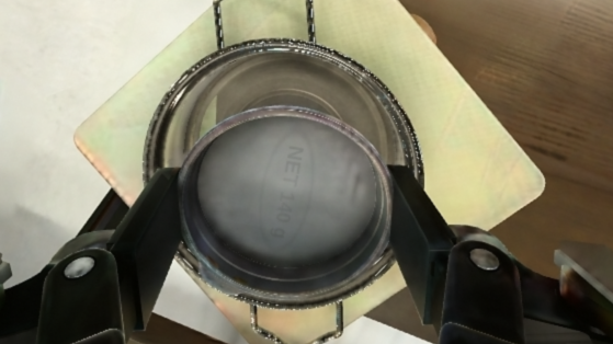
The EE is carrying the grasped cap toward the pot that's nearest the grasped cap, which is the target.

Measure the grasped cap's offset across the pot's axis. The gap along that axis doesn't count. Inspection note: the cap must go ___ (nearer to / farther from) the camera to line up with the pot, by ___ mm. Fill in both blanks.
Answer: Farther from, 1.4 mm

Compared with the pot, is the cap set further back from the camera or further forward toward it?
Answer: Further forward

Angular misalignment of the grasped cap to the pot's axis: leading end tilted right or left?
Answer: Left

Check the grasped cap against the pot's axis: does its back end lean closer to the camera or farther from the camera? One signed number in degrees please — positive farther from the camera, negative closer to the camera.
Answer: 7
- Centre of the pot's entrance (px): (277, 179)
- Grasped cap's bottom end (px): (286, 193)
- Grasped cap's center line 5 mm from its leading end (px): (285, 203)
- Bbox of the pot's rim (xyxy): [147, 43, 418, 305]
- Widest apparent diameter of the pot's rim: 274 px
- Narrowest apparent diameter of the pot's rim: 258 px
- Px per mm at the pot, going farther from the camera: 2.7
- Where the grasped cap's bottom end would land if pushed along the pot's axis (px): (289, 179)
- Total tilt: 9°
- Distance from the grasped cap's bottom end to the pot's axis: 4.3 mm
